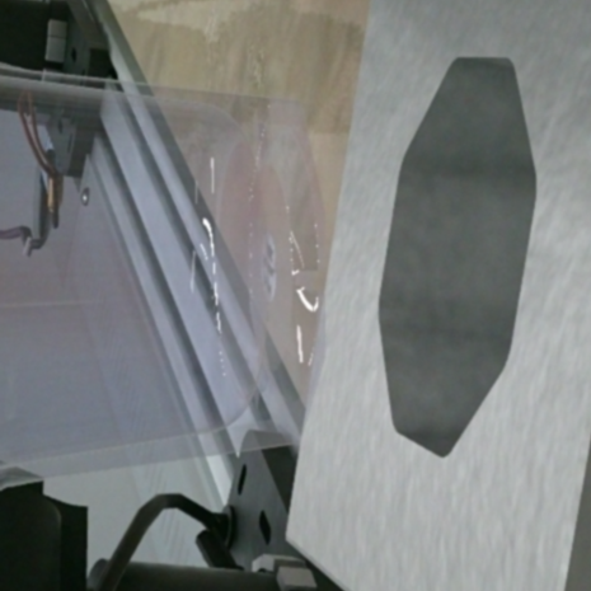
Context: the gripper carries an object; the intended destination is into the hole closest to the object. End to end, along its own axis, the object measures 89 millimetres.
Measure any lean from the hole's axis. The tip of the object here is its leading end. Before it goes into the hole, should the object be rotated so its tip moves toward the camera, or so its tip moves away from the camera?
It should be rotated so its tip moves away from the camera.
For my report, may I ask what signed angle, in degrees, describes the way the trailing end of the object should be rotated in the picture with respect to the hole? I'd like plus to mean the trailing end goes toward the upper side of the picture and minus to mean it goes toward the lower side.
+9°
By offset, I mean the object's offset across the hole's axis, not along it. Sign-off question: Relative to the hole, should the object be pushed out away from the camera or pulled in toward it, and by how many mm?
Out away from the camera, 1.1 mm
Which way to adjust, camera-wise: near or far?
Far.
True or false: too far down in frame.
True
